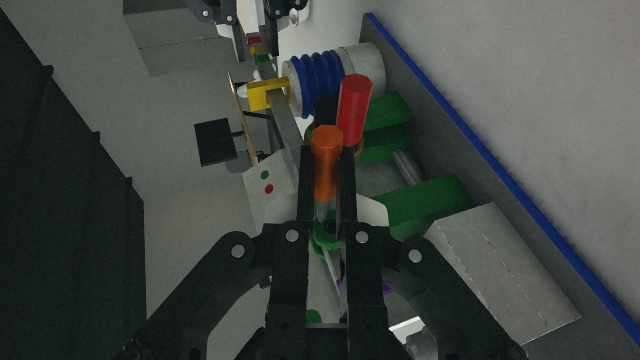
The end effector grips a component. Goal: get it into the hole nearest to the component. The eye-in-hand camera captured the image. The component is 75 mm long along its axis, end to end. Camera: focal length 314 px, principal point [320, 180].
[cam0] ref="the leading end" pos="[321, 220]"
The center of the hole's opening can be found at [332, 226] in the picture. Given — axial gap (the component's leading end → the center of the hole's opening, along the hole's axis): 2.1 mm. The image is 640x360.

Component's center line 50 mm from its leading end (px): [324, 171]
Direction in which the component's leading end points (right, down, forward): [-0.03, 0.57, 0.82]
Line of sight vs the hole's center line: 27°
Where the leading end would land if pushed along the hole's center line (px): [320, 221]

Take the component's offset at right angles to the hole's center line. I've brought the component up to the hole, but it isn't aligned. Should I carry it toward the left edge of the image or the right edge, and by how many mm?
The right edge, 7 mm

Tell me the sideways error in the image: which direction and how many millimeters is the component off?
Left, 7 mm

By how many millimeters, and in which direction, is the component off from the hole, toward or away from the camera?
2 mm away from the camera

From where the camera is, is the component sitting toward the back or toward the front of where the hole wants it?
back

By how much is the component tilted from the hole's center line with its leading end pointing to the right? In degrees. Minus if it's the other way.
1

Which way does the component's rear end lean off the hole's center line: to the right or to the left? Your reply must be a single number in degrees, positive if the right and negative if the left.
-1
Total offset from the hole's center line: 8 mm
